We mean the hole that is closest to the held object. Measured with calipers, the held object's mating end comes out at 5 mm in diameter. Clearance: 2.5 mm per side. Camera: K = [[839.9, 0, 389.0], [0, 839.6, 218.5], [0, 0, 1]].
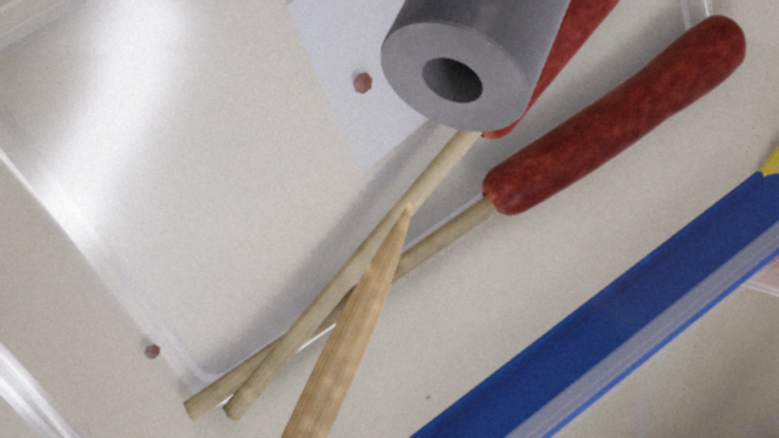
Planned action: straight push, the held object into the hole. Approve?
Not yet. Shift the held object 2.2 mm left and 4.6 mm away from the camera. Then slide it straight in.
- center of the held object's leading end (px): (413, 199)
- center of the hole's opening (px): (452, 80)
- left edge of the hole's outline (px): (422, 67)
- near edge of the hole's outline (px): (460, 62)
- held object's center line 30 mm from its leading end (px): (322, 396)
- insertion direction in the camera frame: [0.38, -0.81, 0.46]
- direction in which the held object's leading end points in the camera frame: [0.38, -0.80, 0.46]
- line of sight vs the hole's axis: 53°
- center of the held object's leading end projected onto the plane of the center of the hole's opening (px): (473, 69)
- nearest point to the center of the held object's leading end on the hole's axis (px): (392, 207)
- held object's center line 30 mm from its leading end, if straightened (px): (323, 396)
